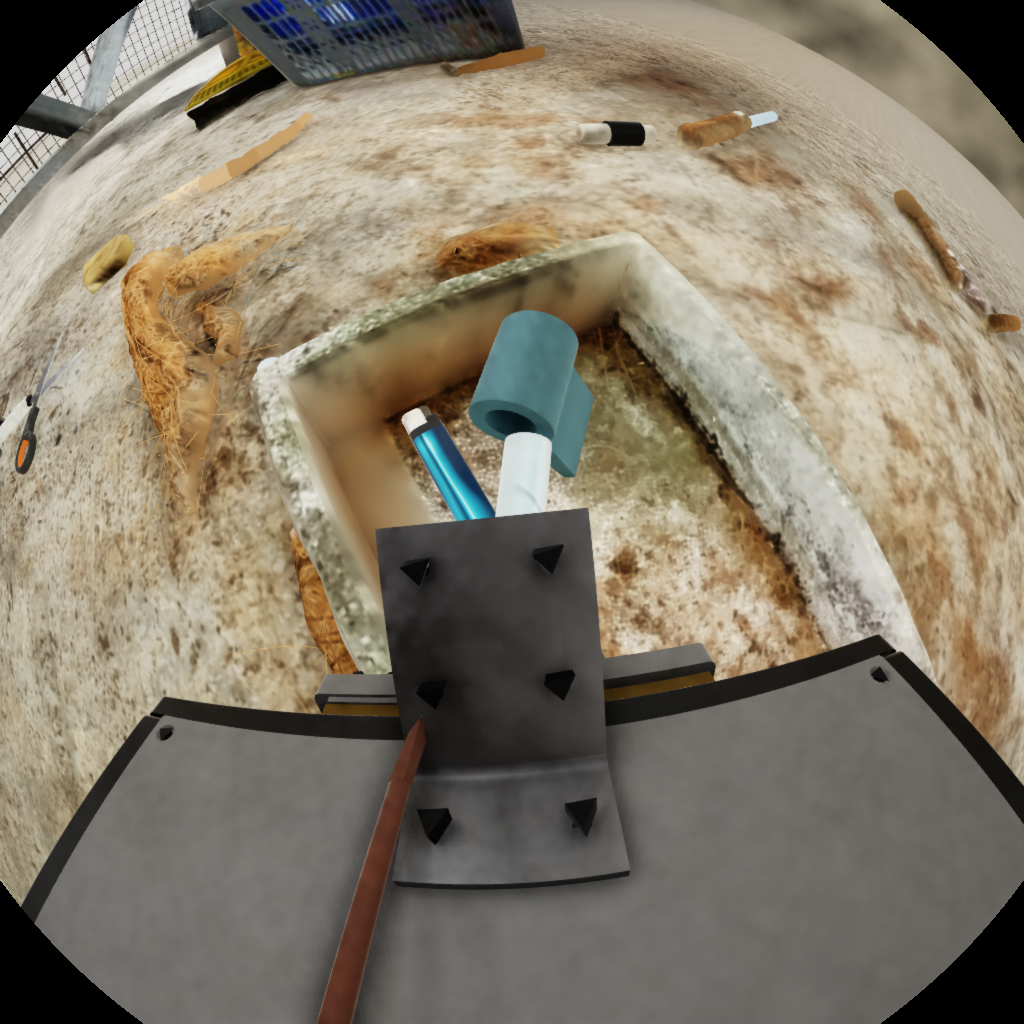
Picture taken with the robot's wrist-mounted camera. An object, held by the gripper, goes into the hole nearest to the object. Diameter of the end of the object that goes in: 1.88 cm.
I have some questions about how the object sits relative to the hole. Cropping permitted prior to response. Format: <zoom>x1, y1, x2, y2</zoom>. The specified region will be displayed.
<zoom>460, 380, 610, 530</zoom>
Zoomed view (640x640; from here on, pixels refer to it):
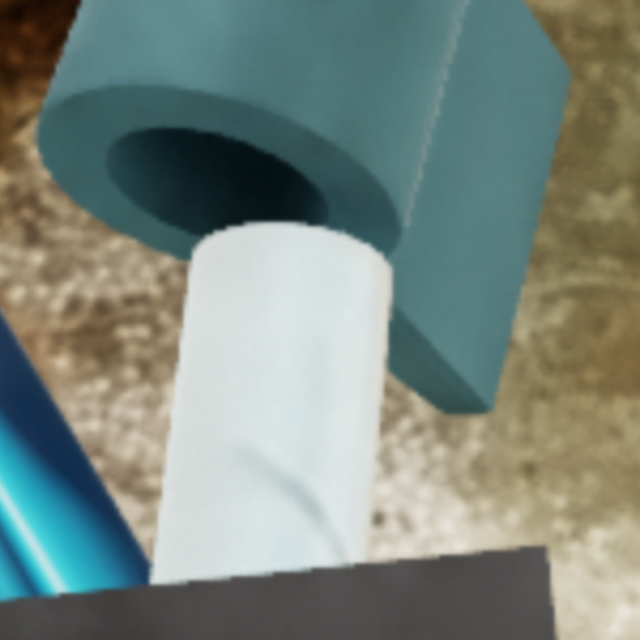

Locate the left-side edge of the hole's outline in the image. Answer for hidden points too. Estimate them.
x=104, y=157

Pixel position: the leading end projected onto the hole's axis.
x=204, y=227

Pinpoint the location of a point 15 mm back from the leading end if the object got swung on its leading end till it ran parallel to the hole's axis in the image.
x=250, y=408

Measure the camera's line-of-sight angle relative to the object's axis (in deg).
65

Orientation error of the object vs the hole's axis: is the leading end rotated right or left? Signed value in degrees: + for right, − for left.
-10

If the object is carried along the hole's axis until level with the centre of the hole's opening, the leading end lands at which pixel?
x=303, y=229

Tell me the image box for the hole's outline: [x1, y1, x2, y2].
[104, 127, 329, 248]

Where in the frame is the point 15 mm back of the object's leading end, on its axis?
x=277, y=414

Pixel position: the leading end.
x=292, y=265

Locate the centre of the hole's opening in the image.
x=216, y=190

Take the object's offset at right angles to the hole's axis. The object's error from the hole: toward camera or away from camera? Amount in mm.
Away from camera, 2.4 mm.

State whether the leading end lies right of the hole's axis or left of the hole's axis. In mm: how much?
8.9 mm right

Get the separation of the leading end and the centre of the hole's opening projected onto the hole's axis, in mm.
4.0

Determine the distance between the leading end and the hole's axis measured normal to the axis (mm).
9.2
